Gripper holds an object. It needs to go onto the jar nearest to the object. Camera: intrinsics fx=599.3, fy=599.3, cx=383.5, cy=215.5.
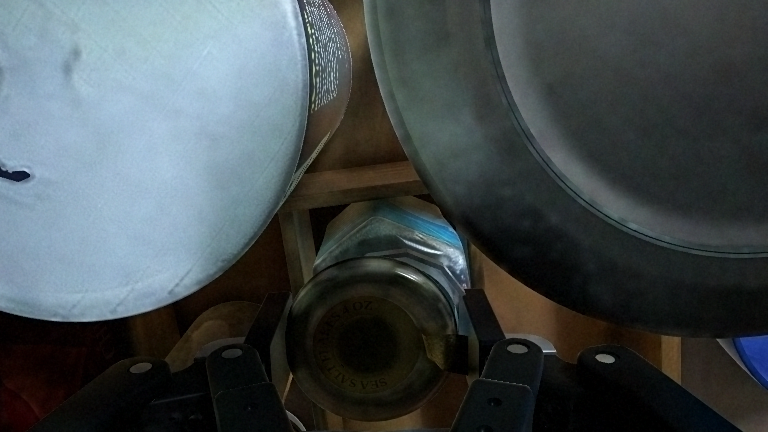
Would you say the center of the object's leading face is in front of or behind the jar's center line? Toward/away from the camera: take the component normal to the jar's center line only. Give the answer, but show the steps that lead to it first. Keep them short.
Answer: Leading end at (371, 336), jar at (396, 323)
Gap along the axis ≈ 3.0 mm
Pushed straight on, it lands at (371, 332)
Its miss has a component of 8.8 px away from the viewer
Scale that way ≈ 3.12 px/mm
Offset = 8.8 / 3.12 = 2.8 mm
Final answer: behind
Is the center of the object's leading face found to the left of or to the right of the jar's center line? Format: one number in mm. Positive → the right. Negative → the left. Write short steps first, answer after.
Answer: Leading end at (371, 336), jar at (396, 323)
Gap along the axis ≈ 3.0 mm
Pushed straight on, it lands at (371, 332)
Its miss has a component of 25.1 px to the left
Scale that way ≈ 3.38 px/mm
Offset = 25.1 / 3.38 = 7.4 mm
Final answer: -7.4
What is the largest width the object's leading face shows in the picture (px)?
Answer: 171 px
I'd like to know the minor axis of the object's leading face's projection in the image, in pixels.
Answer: 156 px
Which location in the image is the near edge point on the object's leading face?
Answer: (370, 255)
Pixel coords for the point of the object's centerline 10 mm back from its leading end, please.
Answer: (371, 353)
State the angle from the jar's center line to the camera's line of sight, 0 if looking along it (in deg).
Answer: 24 degrees
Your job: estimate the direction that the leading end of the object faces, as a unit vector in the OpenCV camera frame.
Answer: [-0.01, -0.25, 0.97]
